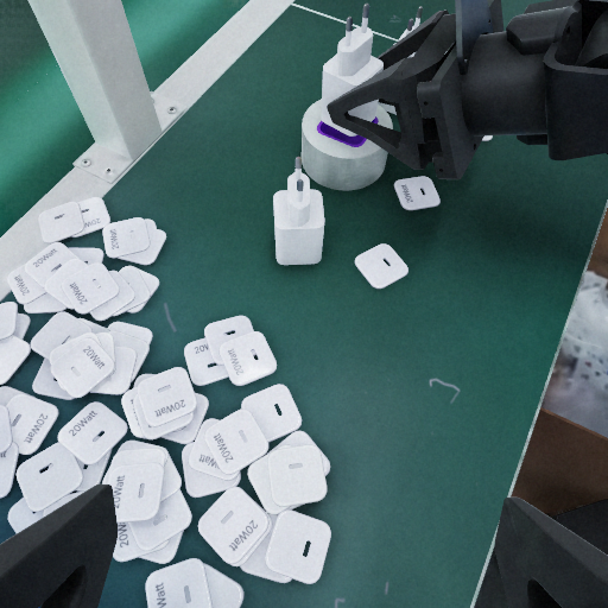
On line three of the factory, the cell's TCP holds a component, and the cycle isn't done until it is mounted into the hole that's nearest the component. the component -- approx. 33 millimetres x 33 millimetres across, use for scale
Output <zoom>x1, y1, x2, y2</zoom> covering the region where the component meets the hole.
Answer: <zoom>250, 10, 460, 220</zoom>
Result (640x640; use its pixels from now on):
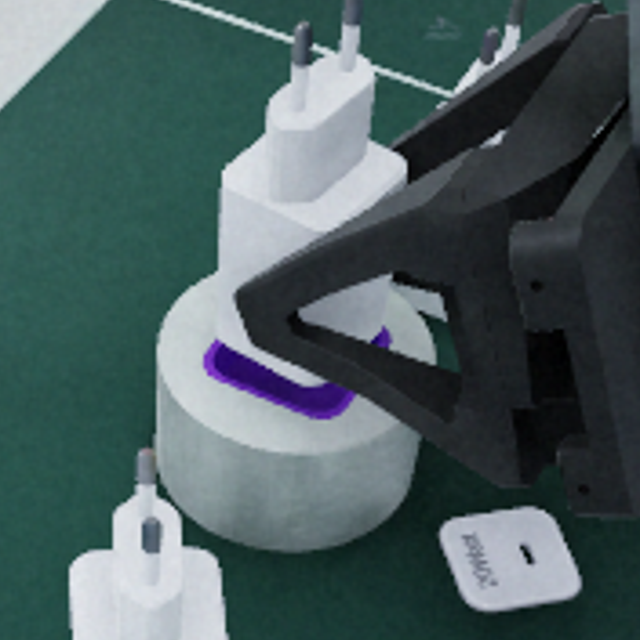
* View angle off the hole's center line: 49°
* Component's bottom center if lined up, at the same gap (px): [299, 328]
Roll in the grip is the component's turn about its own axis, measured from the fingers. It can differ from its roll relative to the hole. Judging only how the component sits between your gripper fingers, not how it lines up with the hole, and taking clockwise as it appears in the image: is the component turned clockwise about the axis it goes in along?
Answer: Yes
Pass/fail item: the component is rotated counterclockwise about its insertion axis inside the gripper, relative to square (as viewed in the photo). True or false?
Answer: False
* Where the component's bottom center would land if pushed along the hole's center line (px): [297, 351]
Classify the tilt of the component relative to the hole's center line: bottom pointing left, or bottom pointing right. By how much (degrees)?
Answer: Right, 1°
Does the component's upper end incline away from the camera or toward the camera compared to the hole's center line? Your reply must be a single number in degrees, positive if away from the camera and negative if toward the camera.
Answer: 1
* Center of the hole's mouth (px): [297, 350]
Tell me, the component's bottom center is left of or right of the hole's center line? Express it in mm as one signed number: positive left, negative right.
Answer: -0.1
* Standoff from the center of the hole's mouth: 6.8 mm
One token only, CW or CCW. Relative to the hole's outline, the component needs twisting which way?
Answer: CCW
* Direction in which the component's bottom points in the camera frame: [0.00, 0.50, 0.87]
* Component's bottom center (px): [300, 329]
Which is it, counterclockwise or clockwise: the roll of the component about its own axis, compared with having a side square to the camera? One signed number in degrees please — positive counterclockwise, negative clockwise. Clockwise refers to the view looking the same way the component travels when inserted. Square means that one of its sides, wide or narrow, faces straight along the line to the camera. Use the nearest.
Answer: -32
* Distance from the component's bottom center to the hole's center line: 0.4 mm
